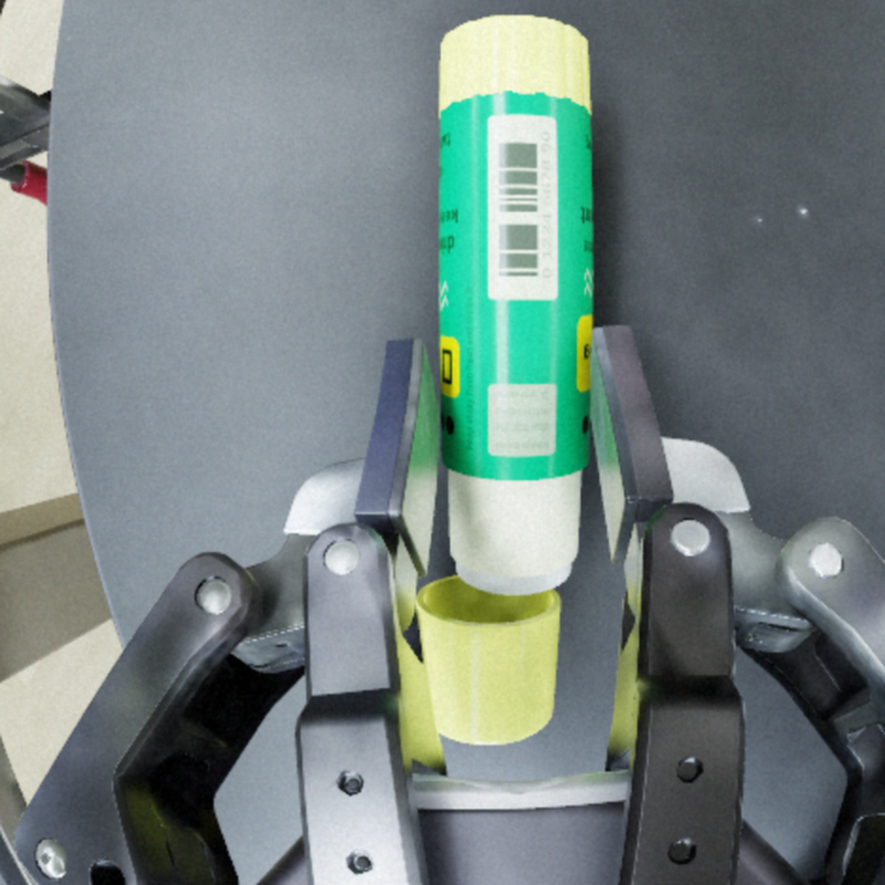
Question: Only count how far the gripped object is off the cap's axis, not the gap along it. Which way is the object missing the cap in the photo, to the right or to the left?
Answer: It's missing it to the right.
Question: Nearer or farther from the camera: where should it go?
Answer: nearer
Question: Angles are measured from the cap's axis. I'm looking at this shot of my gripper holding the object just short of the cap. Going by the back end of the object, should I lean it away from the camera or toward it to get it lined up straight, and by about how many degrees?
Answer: Away from the camera, 7°
